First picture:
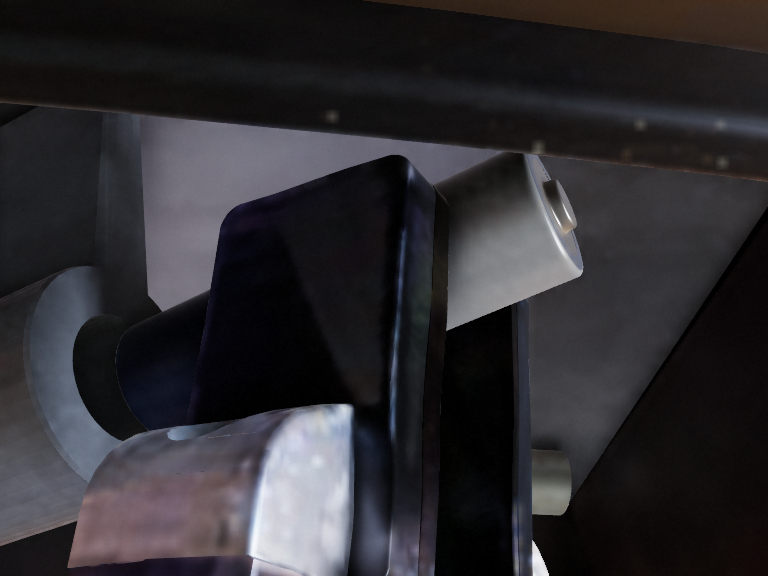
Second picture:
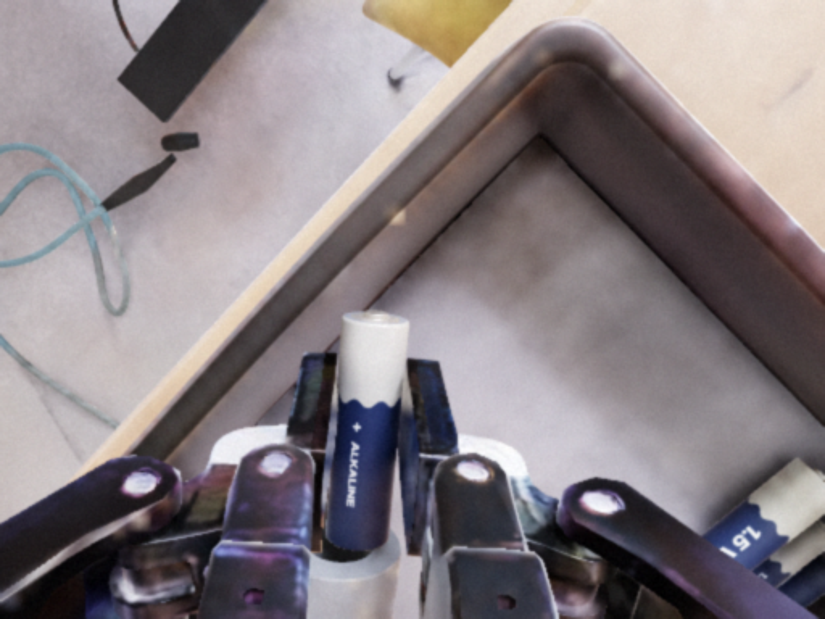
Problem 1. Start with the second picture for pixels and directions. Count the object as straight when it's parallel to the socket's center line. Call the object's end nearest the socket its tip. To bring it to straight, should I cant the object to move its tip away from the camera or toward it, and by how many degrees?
Tip away from the camera, 3°
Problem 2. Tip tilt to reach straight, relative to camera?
3° away from the camera.
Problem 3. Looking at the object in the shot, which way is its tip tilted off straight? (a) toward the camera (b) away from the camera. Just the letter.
a
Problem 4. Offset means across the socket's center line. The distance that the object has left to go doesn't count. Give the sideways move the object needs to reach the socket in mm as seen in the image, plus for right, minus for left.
-3.5 mm
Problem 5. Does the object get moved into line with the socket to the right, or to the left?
left
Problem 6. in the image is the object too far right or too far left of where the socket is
too far right
